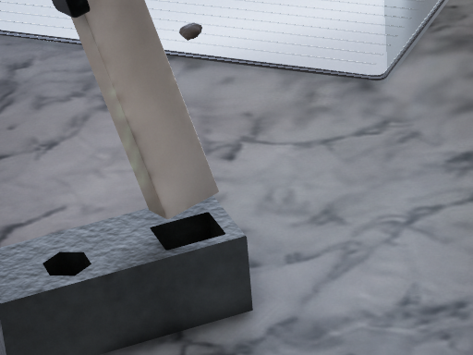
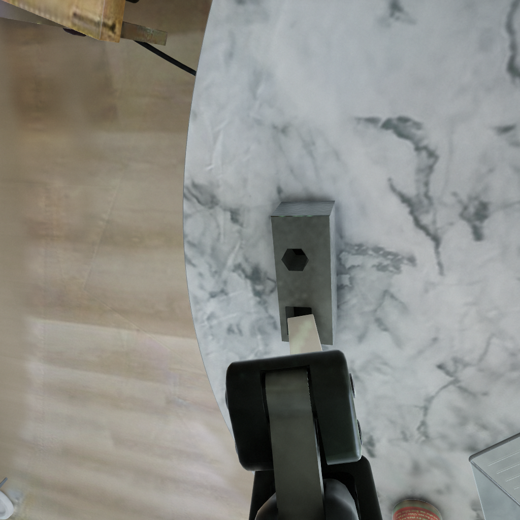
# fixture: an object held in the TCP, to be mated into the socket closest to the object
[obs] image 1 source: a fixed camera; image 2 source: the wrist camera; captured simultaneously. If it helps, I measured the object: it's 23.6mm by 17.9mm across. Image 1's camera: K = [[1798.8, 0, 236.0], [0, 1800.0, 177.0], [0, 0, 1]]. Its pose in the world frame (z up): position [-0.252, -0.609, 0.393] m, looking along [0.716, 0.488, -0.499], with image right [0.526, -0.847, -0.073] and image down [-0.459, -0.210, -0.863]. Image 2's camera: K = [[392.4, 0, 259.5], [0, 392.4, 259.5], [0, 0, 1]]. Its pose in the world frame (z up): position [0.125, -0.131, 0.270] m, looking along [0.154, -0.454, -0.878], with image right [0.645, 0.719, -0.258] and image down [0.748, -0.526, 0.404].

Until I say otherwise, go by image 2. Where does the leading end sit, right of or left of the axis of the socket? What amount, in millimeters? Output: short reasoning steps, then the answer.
Leading end at (302, 331), socket at (299, 321)
Gap along the axis ≈ 10.2 mm
Pushed straight in, it lands at (305, 323)
Its miss has a component of 6.5 px right
Scale that way ≈ 1.41 px/mm
Offset = 6.5 / 1.41 = 4.6 mm
=> right, 4.6 mm
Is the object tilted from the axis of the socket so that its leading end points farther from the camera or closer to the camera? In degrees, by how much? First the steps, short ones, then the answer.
Leading end at (302, 331)
30 mm back along its center line: (306, 350)
If it were straight, that would be at (295, 358)
The difference has a component of 9.8 px closer to the camera
At about 1.28 px/mm, that's 9.8 / 1.28 = 7.7 mm
Its tail end leans asin(7.7 / 30) = 15° that way, so its leading end points farther from the camera
=> farther, 15°
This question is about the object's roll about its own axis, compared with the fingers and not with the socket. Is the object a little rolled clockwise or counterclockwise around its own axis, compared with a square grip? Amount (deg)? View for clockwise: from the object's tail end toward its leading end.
counterclockwise, 1°
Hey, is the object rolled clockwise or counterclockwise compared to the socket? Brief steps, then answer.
Across its leading end, its midline runs from (290, 333) to (315, 329)
Matched to the socket, that would run from (290, 332) to (315, 331)
So it's rolled about 7° counterclockwise
=> counterclockwise
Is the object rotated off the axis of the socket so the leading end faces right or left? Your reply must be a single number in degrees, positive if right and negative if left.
-9
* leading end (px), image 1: (184, 201)
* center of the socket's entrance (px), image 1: (187, 230)
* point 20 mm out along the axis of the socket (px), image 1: (182, 185)
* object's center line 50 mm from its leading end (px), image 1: (137, 84)
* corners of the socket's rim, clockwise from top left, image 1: (149, 227), (208, 211), (226, 234), (166, 250)
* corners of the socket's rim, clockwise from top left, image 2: (285, 306), (311, 307), (312, 336), (287, 335)
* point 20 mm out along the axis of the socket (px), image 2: (294, 337)
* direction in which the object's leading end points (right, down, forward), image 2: [0.04, -0.21, 0.98]
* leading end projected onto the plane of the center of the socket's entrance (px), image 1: (186, 224)
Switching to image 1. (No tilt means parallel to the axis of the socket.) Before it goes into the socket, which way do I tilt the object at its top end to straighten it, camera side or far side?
Camera side
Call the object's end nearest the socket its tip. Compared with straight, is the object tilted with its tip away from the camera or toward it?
It's tilted with its tip toward the camera.
